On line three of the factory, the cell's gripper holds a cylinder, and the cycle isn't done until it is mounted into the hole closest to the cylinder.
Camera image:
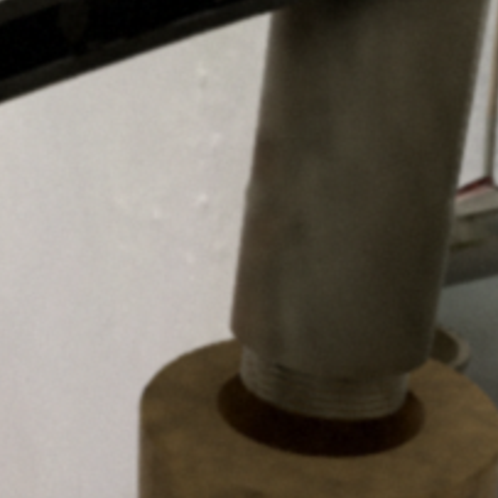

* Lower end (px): (321, 387)
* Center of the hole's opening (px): (320, 404)
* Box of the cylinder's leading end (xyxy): [239, 356, 403, 422]
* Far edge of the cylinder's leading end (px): (323, 359)
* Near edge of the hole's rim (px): (316, 456)
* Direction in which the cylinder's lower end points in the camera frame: [-0.11, 0.95, 0.28]
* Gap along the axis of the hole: 1.3 mm
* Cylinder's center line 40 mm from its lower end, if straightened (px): (346, 41)
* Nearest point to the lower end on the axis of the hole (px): (320, 394)
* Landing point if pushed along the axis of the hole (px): (320, 397)

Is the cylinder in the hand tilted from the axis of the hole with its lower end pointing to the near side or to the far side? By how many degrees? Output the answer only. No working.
Near side, 4.7 degrees

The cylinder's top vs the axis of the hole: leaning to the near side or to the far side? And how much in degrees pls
Far side, 4.7 degrees

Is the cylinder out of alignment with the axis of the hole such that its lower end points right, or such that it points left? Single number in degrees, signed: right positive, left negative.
-4.1

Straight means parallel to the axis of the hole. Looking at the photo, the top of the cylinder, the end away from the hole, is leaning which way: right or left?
right

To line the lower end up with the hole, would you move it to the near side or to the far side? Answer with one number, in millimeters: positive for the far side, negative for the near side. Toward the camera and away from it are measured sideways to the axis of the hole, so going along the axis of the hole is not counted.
-1.9
